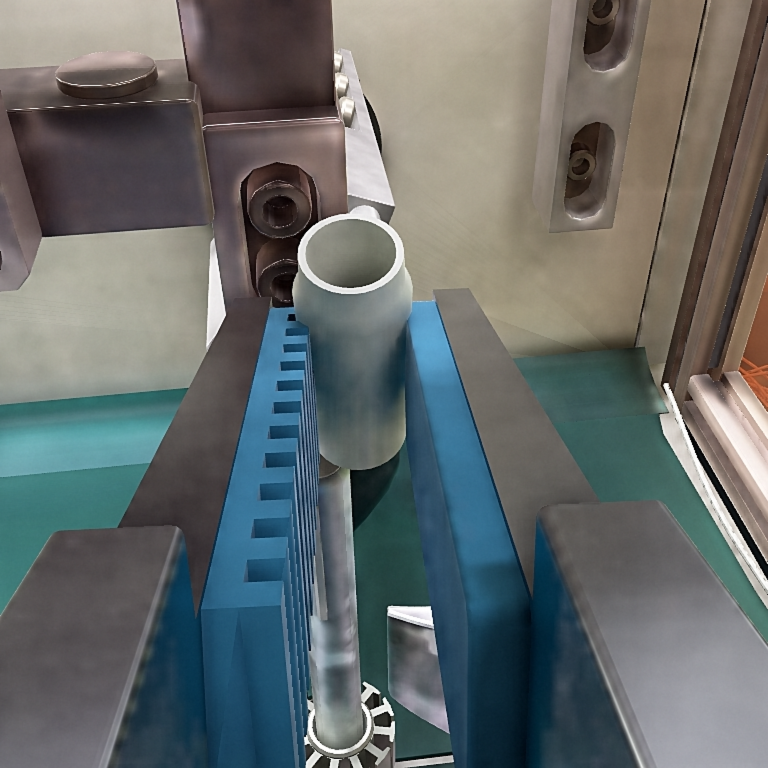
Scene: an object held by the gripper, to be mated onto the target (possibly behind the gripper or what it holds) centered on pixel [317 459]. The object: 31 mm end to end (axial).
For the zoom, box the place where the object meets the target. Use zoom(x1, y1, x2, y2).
zoom(130, 200, 530, 600)
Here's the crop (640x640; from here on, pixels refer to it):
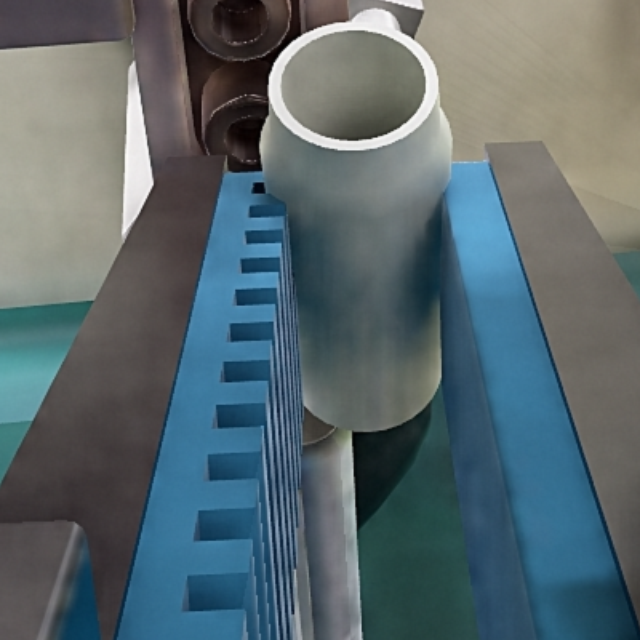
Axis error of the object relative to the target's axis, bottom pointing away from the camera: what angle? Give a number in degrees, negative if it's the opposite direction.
18
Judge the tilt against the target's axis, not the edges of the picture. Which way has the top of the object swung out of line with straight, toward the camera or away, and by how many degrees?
Toward the camera, 18°
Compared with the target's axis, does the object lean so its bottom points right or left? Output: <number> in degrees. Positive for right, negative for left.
1
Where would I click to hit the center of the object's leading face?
x=366, y=367
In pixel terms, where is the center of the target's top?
x=300, y=415
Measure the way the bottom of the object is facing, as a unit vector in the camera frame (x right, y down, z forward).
[0.00, 0.54, 0.84]
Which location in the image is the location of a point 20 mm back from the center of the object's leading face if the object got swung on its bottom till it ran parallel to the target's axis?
x=356, y=132
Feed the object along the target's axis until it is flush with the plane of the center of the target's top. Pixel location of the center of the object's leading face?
x=367, y=409
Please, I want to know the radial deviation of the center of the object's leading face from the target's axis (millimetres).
5
